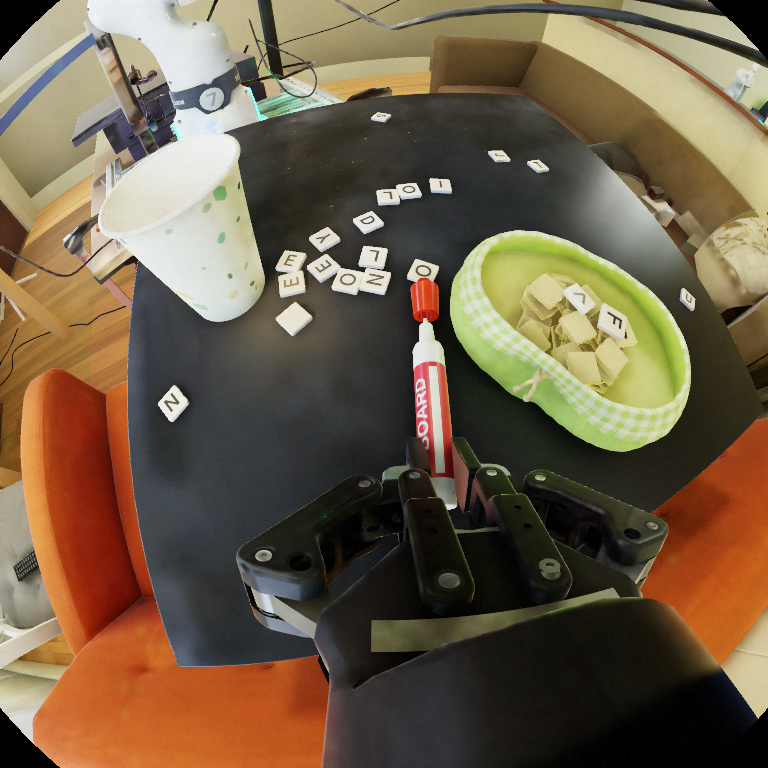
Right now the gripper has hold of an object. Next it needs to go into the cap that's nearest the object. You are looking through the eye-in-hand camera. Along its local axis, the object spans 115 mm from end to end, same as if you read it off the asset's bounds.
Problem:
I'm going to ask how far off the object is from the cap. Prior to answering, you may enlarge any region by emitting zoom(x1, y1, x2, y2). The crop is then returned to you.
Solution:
zoom(390, 280, 490, 380)
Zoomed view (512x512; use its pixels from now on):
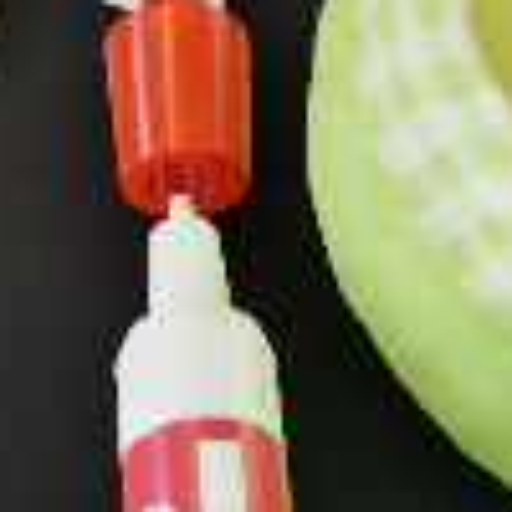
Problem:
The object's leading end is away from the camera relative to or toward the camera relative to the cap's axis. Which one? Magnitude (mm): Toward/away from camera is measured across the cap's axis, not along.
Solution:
Toward, 4 mm
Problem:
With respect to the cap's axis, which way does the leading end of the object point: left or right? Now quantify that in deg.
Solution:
Left, 2°
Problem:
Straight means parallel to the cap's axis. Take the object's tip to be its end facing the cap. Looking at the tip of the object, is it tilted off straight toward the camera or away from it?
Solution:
Away
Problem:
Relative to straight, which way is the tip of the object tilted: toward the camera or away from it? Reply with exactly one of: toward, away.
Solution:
away
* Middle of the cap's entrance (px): [185, 185]
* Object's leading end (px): [180, 198]
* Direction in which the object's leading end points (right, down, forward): [0.00, -0.86, 0.51]
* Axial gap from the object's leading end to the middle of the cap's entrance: 5 mm
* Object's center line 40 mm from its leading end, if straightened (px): [196, 504]
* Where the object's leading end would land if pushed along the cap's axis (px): [178, 166]
